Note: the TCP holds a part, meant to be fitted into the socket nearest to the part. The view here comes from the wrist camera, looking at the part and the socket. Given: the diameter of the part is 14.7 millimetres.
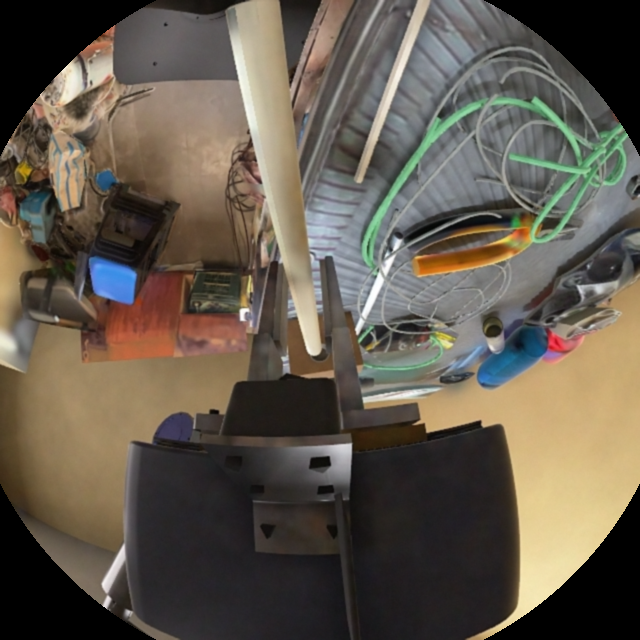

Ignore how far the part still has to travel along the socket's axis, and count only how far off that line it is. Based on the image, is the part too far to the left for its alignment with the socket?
Yes
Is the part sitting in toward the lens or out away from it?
in
